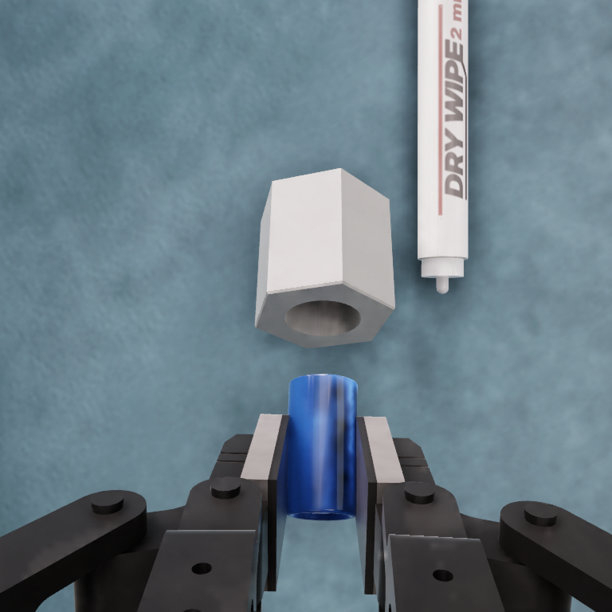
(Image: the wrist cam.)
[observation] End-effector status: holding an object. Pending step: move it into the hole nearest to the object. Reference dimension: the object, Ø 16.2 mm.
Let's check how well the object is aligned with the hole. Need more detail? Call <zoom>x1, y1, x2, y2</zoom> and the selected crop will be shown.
<zoom>150, 242, 520, 612</zoom>
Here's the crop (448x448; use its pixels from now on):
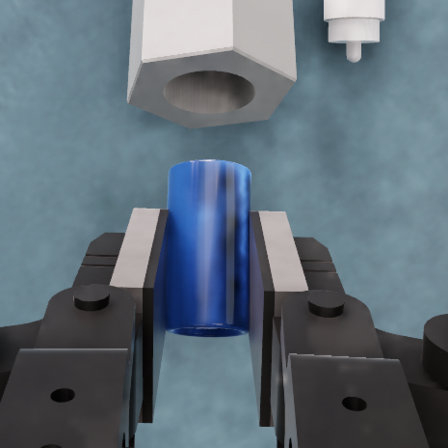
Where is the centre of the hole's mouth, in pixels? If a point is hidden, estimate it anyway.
[209, 93]
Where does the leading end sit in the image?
[209, 172]
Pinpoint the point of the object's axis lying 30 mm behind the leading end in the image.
[207, 331]
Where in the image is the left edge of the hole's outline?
[163, 93]
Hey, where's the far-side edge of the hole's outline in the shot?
[209, 113]
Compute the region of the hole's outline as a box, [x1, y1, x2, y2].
[163, 70, 255, 113]
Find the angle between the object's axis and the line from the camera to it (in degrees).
72 deg
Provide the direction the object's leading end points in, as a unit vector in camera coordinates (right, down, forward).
[0.02, -0.91, 0.41]
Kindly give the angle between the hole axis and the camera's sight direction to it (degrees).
62 deg
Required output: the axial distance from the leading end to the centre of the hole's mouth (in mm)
17.2 mm
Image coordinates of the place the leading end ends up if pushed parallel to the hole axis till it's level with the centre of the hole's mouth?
[209, 94]
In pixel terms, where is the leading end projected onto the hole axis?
[209, 171]
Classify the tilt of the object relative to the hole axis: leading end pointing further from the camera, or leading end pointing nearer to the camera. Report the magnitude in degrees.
nearer, 4 deg
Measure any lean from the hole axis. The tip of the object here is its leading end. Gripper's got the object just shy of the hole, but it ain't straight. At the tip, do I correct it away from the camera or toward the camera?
Away
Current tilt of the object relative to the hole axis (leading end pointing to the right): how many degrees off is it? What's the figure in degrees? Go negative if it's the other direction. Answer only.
1
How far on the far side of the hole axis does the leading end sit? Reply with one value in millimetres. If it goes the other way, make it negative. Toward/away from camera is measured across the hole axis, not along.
0.5
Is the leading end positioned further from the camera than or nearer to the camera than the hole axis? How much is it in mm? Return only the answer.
further, 0.5 mm
